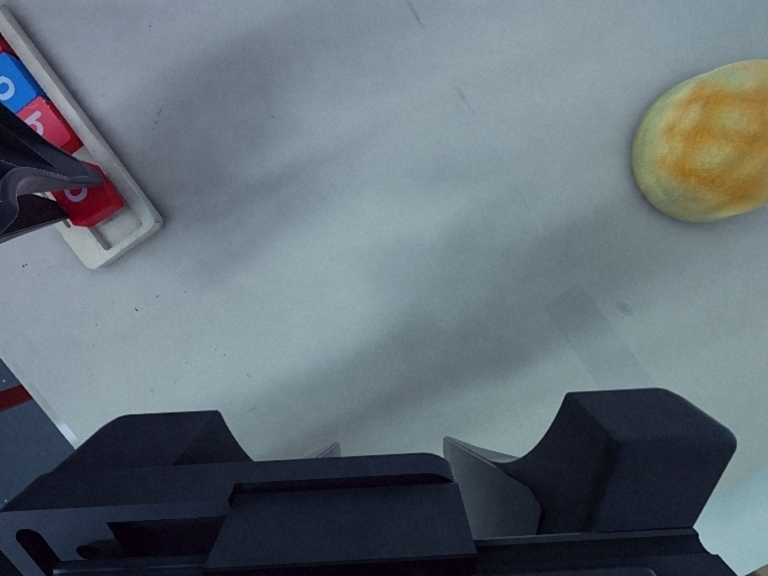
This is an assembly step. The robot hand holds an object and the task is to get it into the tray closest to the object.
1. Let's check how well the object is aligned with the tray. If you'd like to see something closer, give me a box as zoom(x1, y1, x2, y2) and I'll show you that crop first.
zoom(0, 90, 220, 310)
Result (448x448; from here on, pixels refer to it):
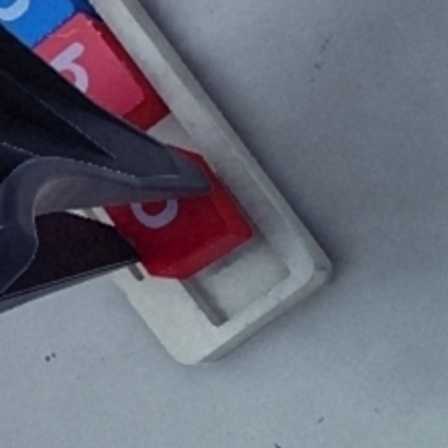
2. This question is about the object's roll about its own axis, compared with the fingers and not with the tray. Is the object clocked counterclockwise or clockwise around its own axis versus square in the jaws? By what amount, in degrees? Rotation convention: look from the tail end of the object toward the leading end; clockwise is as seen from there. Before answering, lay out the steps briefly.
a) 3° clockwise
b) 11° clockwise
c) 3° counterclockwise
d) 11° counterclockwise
Across its leading end, its midline runs from (161, 175) to (219, 259)
Square in the fingers, that would run from (154, 180) to (225, 254)
So it's rolled about 11° clockwise
Answer: b
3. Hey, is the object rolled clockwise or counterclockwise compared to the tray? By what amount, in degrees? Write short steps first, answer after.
Across its leading end, its midline runs from (161, 175) to (219, 259)
Matched to the tray, that would run from (159, 176) to (221, 258)
So it's rolled about 3° clockwise
Answer: Clockwise, 3°
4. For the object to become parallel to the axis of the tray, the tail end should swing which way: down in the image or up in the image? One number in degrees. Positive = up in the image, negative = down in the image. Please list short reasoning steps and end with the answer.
Leading end at (190, 217)
10 mm back along its center line: (157, 210)
If it were straight, that would be at (157, 210)
The difference has a component of 0.1 px down in the image
At about 3.18 px/mm, that's 0.1 / 3.18 = 0.0 mm
Its tail end leans asin(0.0 / 10) = 0° that way
Answer: 0
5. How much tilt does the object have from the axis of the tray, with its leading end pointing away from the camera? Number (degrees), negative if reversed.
0
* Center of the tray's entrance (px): (188, 215)
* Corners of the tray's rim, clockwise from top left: (81, 155), (160, 95), (293, 273), (215, 329)
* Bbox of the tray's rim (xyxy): [81, 95, 293, 329]
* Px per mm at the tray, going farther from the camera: 3.0
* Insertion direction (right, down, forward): [0.00, -0.11, 0.99]
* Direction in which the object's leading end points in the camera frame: [0.00, -0.11, 0.99]
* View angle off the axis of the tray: 46°
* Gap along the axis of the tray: 0.6 mm
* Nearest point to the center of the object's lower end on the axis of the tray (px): (186, 214)
